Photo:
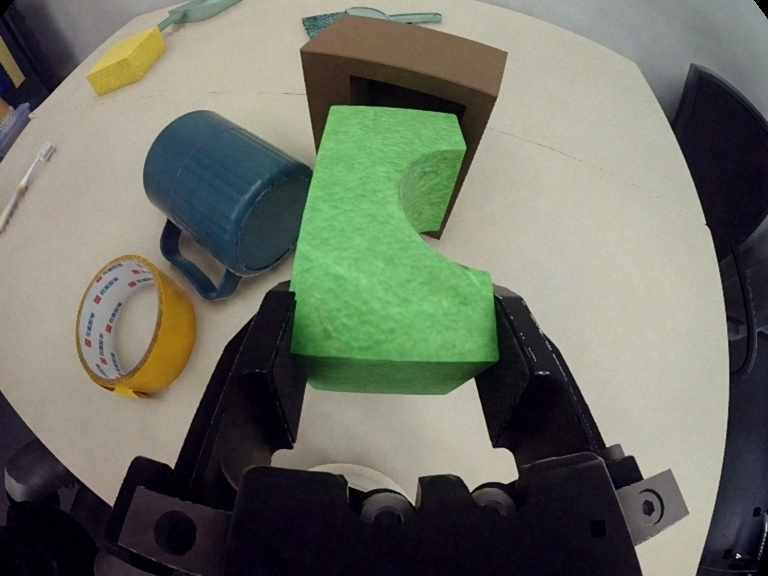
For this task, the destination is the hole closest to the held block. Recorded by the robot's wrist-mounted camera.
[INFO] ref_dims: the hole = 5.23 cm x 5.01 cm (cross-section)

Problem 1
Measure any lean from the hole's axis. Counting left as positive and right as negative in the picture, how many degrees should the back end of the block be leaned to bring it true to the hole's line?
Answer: 16°

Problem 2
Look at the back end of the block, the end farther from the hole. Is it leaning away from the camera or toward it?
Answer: Toward it

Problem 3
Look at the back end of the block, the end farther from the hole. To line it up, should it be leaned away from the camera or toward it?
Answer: Away
